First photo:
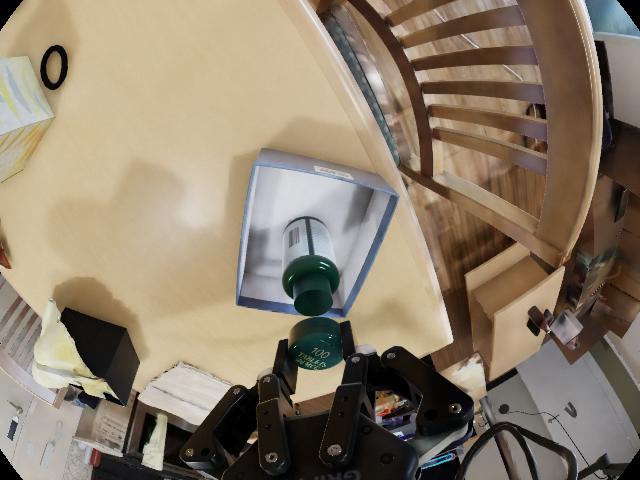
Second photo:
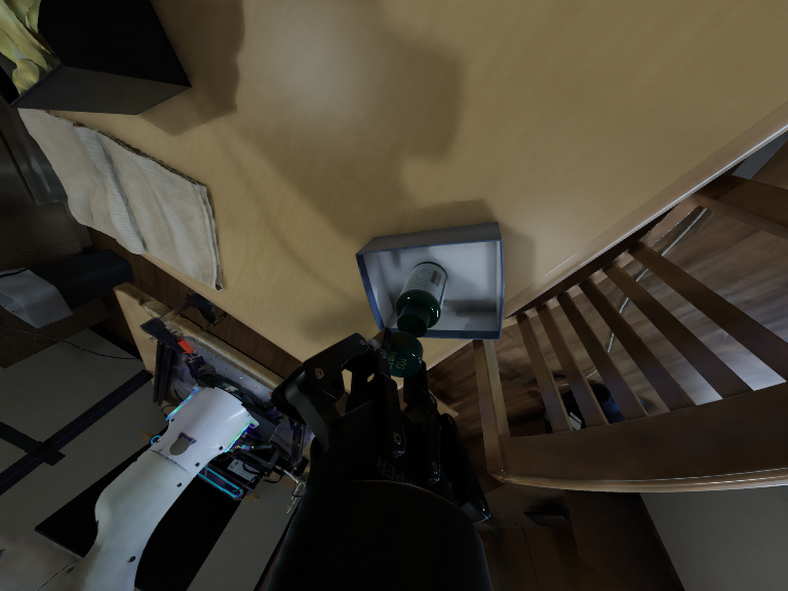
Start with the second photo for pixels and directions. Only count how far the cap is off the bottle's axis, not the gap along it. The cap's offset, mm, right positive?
-1.8 mm
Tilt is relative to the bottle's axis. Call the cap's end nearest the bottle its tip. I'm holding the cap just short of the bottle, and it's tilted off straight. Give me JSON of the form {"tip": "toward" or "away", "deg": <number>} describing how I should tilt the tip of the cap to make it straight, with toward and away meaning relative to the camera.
{"tip": "toward", "deg": 4}
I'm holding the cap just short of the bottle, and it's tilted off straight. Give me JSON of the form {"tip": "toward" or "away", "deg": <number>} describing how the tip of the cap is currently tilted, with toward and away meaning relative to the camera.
{"tip": "away", "deg": 4}
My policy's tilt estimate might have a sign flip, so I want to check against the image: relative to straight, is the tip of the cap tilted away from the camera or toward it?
The tip is tilted away from the camera.
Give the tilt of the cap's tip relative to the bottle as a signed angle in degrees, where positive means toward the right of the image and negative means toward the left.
-3°
